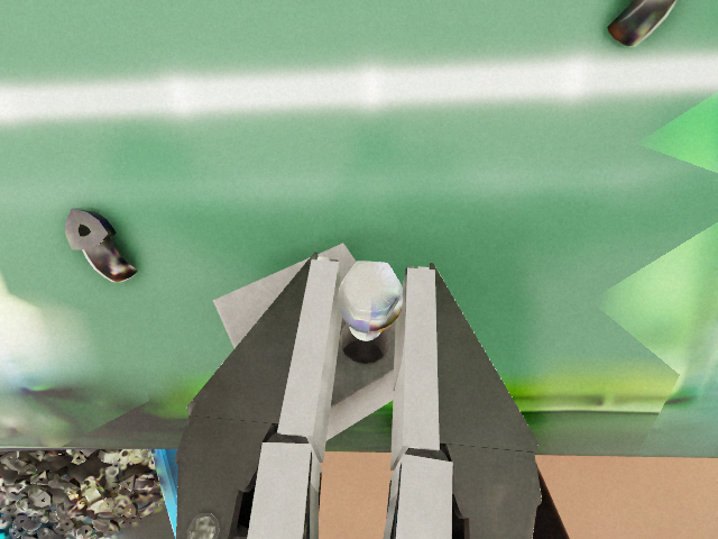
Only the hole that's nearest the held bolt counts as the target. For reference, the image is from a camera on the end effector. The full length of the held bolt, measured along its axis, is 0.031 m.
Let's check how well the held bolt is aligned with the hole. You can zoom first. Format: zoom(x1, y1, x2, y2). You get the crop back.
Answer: zoom(250, 220, 450, 420)
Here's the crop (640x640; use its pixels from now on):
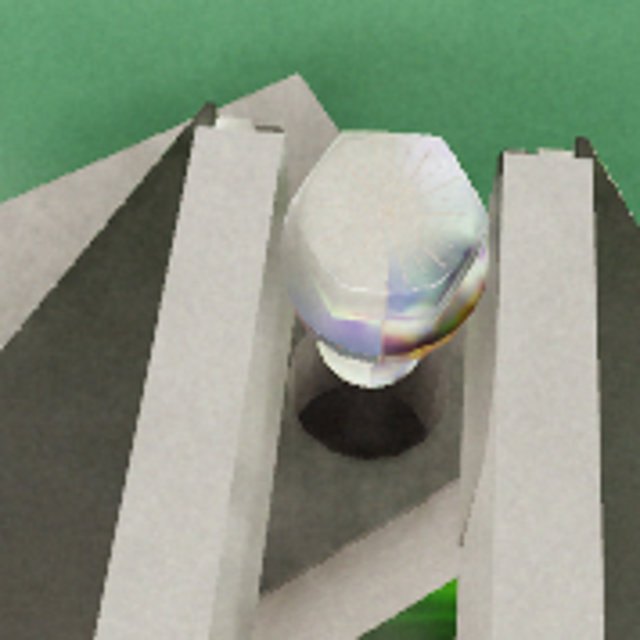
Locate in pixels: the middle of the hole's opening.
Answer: [368, 381]
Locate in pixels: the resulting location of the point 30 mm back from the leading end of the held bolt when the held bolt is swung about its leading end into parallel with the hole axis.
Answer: [397, 145]
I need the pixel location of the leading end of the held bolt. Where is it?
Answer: [371, 335]
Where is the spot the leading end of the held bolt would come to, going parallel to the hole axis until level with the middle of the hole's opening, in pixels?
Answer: [364, 383]
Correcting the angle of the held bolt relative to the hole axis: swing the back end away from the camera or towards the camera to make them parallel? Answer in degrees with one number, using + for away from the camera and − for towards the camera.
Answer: +10.3
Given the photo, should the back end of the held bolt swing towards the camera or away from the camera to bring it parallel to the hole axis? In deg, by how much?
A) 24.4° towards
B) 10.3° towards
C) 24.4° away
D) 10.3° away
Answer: D
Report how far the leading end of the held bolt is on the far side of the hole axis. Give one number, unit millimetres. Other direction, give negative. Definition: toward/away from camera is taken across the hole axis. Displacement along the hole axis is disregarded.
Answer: 0
